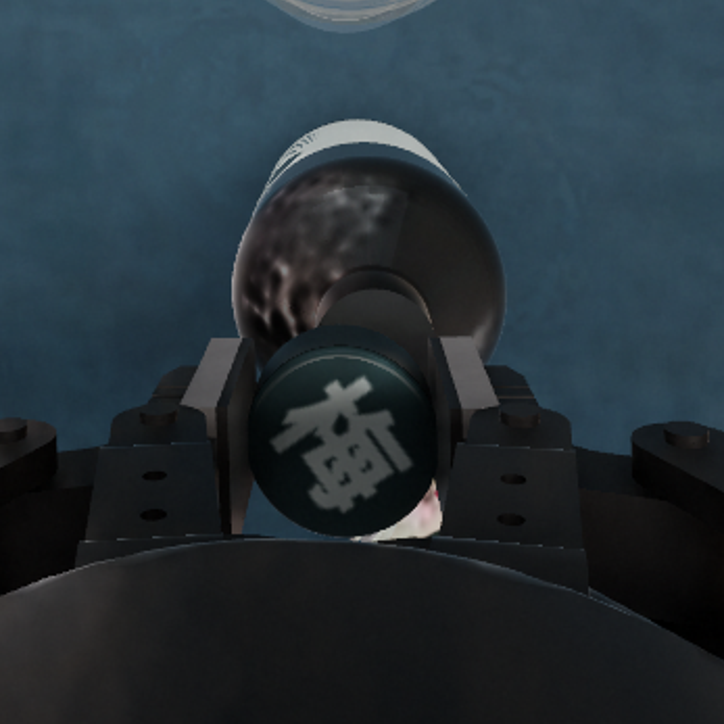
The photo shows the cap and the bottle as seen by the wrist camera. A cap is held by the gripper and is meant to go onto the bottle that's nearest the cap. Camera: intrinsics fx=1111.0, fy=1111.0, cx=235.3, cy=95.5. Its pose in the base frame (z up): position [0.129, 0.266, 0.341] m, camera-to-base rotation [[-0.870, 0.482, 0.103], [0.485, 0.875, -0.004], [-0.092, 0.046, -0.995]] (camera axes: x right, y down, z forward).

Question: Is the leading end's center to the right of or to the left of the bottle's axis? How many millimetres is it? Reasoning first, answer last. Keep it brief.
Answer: Leading end at (342, 413), bottle at (375, 350)
Gap along the axis ≈ 32.6 mm
Pushed straight on, it lands at (341, 357)
Its miss has a component of 33.7 px left
Scale that way ≈ 5.17 px/mm
Offset = 33.7 / 5.17 = 6.5 mm
=> left, 6.5 mm

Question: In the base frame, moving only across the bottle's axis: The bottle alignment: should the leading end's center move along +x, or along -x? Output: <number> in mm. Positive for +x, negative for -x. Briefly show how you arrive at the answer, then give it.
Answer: Move right ≈ 6.5 mm, along [-0.91, 0.42, 0.00]
Move to the far side ≈ -1.2 mm, along [0.42, 0.91, 0.00]
x: 6.5 × -0.91 + -1.2 × 0.42 = -6.4 mm
=> -6.4

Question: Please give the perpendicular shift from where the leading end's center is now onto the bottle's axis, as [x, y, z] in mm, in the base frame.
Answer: [-6.4, 1.7, 0.0]

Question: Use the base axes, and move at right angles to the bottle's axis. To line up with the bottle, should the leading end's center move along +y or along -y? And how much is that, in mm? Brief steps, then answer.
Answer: Move right ≈ 6.5 mm, along [-0.91, 0.42, 0.00]
Move to the far side ≈ -1.2 mm, along [0.42, 0.91, 0.00]
y: 6.5 × 0.42 + -1.2 × 0.91 = 1.6 mm
=> +y, 1.6 mm

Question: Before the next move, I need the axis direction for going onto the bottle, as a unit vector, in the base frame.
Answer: [0.00, 0.00, -1.00]

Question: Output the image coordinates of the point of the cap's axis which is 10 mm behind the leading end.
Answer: (342, 433)

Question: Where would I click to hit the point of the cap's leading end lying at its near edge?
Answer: (336, 323)

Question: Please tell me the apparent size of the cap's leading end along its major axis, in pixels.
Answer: 182 px

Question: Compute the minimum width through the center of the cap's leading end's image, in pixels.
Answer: 175 px

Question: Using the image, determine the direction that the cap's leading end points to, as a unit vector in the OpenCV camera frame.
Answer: [0.10, -0.03, 0.99]

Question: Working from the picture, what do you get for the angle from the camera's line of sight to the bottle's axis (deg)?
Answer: 16°

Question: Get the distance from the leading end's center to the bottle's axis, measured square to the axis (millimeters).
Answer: 6.6 mm
